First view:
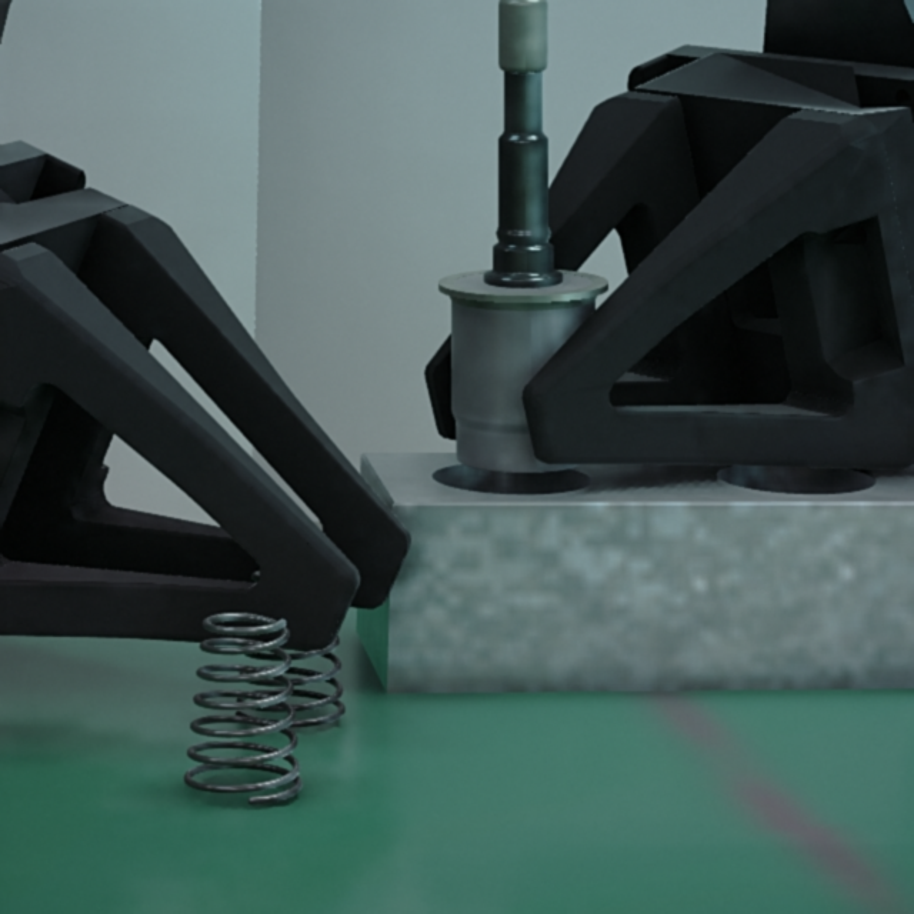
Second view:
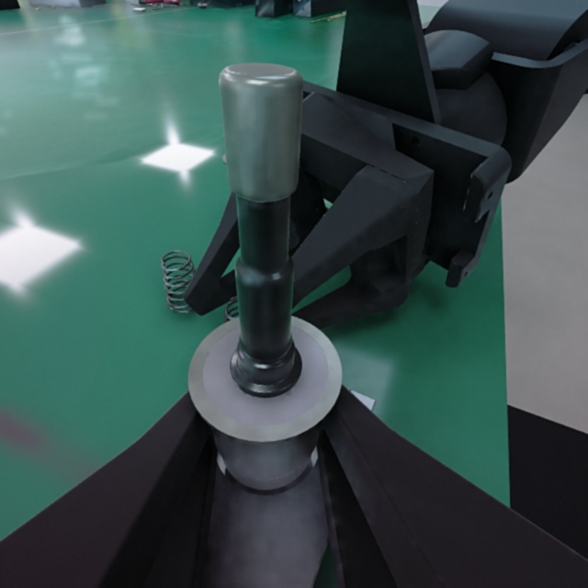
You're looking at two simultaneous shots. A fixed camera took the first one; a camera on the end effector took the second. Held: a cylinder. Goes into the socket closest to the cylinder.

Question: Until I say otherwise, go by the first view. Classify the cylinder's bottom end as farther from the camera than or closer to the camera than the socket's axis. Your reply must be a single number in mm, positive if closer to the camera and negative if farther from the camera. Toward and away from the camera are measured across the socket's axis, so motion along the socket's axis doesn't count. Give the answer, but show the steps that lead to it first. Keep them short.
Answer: The first view: bottom at [523, 458], socket at [512, 478]
The second view: bottom at [267, 440], socket at [267, 436]
Let g be the gap along the axis, d the offset away from the first view's camera, and s the offset to the right in the first view
s ≈ 1.9 mm
In the first view it looks 3.5 mm out along the axis: 0.98 g + 0.2 d = 3.5
In the second view it looks -0.2 mm across the axis (right is positive): 0.75 d - 0.66 s = -0.2
Solving: g = 3.3 mm, d = 1.4 mm
Answer: -1.4
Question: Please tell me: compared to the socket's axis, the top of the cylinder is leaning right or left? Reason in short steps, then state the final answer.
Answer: Bottom at [523, 458]
50 mm back along its center line: [523, 185]
If it were straight, that would be at [532, 185]
The difference has a component of 9.5 px left
At about 5.59 px/mm, that's 9.5 / 5.59 = 1.7 mm
Its top leans asin(1.7 / 50) = 2° that way, so its bottom points right
Answer: left
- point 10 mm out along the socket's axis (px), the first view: [513, 424]
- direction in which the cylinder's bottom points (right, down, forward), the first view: [0.00, 0.98, 0.21]
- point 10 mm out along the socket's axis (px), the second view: [267, 419]
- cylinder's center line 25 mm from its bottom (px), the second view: [266, 387]
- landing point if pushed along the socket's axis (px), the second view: [267, 445]
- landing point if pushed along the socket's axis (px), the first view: [522, 476]
